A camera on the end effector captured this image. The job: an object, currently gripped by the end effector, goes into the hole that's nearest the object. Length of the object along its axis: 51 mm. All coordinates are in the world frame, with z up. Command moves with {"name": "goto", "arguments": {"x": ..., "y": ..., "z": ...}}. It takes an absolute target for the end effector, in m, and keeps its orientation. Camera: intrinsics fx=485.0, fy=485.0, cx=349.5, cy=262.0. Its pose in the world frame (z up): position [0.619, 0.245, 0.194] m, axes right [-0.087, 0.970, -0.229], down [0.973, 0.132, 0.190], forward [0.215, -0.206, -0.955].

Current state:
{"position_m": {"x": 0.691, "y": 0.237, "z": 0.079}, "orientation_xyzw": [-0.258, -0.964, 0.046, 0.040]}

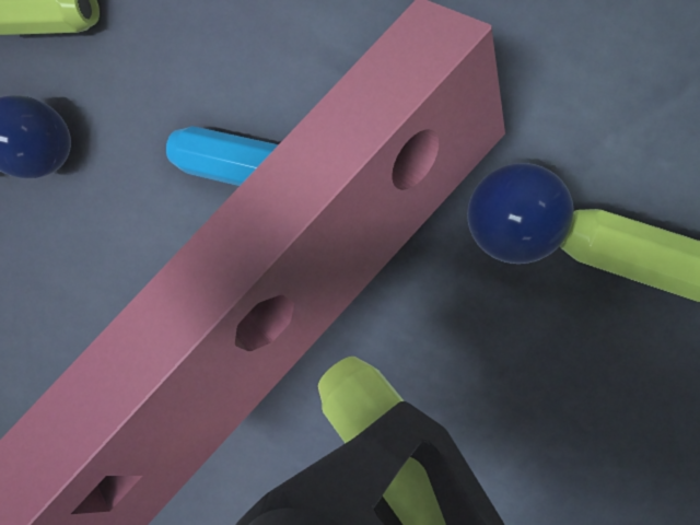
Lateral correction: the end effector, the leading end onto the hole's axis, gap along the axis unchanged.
{"name": "goto", "arguments": {"x": 0.686, "y": 0.232, "z": 0.092}}
